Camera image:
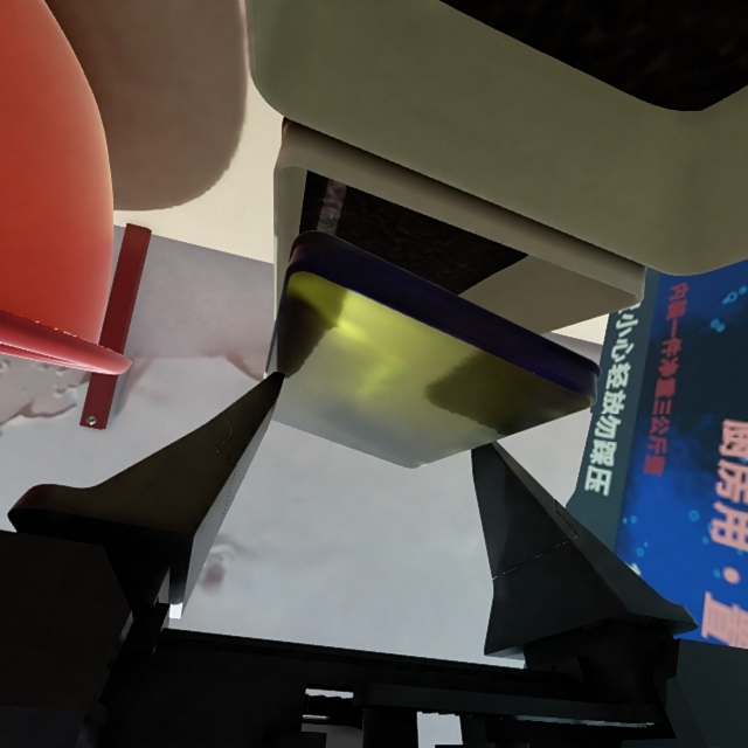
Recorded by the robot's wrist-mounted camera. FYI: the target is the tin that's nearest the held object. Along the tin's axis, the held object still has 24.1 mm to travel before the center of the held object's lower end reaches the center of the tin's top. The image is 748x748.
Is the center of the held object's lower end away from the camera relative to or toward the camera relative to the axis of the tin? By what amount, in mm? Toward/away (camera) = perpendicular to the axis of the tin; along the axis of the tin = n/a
away, 18.7 mm
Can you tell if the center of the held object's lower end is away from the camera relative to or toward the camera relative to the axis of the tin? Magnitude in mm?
away, 18.7 mm
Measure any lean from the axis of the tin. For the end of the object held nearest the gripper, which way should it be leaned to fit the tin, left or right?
right
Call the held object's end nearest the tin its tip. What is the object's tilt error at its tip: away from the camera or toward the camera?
The tip is off by 18.4° away from the camera.
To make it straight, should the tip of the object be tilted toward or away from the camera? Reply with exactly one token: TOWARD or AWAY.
TOWARD
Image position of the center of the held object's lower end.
[383, 386]
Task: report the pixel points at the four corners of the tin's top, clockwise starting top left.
[270, 149], [659, 299], [435, 367], [273, 323]
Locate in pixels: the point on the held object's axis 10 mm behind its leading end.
[377, 408]
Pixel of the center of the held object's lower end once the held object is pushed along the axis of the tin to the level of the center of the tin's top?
[395, 330]
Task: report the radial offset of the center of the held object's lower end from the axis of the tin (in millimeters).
18.7 mm
